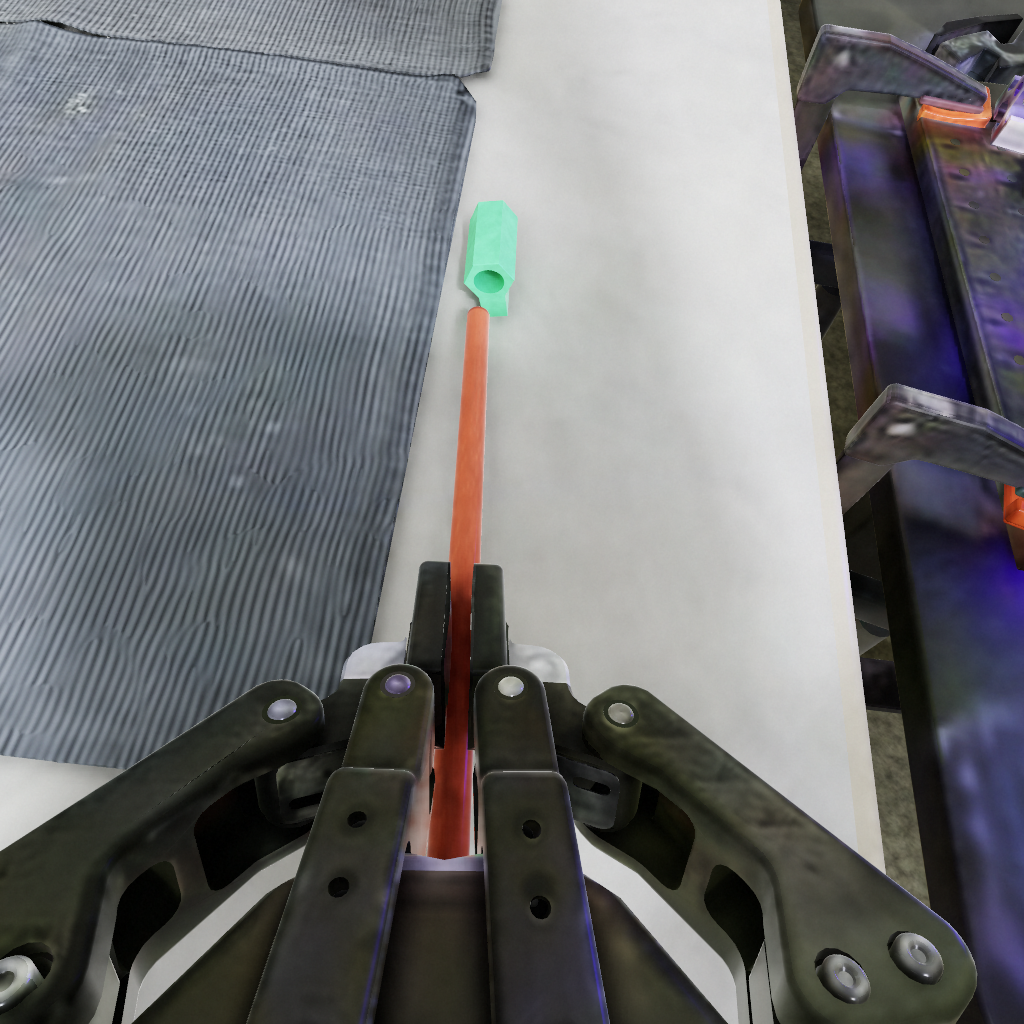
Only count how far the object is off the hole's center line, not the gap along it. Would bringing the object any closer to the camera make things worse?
Yes
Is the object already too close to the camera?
Yes
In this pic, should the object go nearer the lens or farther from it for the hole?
Farther
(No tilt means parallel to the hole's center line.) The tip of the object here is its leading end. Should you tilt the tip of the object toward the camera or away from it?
toward
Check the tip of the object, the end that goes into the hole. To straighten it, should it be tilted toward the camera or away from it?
Toward the camera
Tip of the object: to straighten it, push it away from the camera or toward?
Toward
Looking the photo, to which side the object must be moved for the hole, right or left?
Right
